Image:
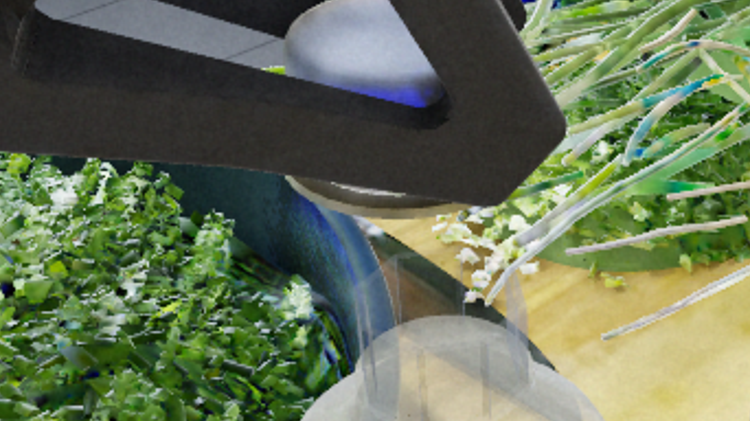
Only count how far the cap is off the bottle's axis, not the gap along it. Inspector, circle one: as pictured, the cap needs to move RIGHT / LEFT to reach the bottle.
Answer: Right

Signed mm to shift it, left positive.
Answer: -3 mm

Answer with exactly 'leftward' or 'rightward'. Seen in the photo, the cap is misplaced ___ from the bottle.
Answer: leftward

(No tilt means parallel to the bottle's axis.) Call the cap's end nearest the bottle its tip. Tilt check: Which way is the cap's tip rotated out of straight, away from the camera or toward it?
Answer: The tip is rotated 4° toward the camera.

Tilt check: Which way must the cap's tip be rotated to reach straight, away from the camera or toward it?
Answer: The tip must be rotated 4° away from the camera.

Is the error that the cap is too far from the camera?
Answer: No

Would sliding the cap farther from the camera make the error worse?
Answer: No

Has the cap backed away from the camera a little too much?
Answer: No
